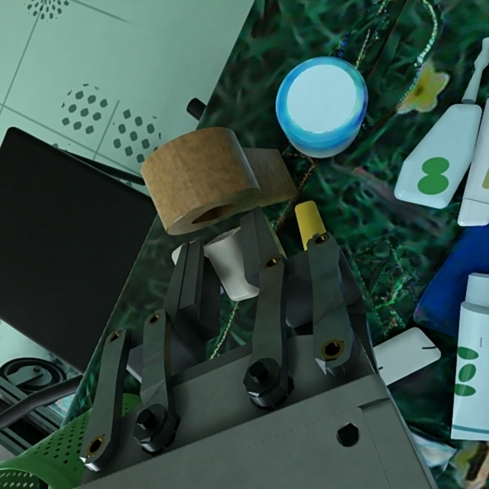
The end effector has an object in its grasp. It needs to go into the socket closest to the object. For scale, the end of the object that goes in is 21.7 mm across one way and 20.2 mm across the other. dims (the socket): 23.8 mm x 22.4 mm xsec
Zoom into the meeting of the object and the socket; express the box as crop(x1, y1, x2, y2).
crop(140, 140, 300, 300)
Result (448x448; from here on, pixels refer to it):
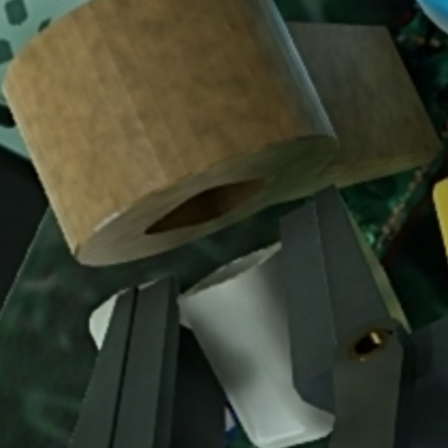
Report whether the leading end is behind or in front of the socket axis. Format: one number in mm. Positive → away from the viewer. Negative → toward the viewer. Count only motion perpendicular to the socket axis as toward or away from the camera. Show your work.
Leading end at [234, 268], socket at [209, 205]
Gap along the axis ≈ 14.0 mm
Pushed straight in, it lands at [204, 202]
Its miss has a component of 5.4 px toward the viewer
Scale that way ≈ 1.1 px/mm
Offset = 5.4 / 1.1 = 4.9 mm
=> -4.9
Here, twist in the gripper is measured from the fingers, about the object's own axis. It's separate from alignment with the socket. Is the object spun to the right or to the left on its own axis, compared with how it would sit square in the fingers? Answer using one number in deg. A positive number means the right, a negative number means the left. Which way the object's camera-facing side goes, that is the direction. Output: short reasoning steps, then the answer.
Across its leading end, its midline runs from [196, 284] to [274, 250]
Square in the fingers, that would run from [188, 290] to [280, 245]
So it's rolled about 22° to the left
=> -22
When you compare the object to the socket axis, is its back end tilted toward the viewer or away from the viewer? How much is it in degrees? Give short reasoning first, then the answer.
If it were straight, the object would be seen about 82° from end-on
It's seen about 96° from end-on
Its back end leans 96 - 82 = 14° away from the viewer, so its leading end points toward the viewer
=> 14° away
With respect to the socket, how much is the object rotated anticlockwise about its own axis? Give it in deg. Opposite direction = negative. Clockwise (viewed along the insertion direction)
-7
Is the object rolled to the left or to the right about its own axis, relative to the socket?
right
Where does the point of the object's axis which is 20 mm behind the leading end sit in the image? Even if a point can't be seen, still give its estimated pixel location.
[282, 358]
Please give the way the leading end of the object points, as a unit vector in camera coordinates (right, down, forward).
[-0.46, -0.88, -0.15]
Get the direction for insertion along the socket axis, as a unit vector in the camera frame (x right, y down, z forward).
[-0.41, -0.91, 0.10]
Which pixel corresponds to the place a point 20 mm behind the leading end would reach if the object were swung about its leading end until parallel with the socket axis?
[276, 364]
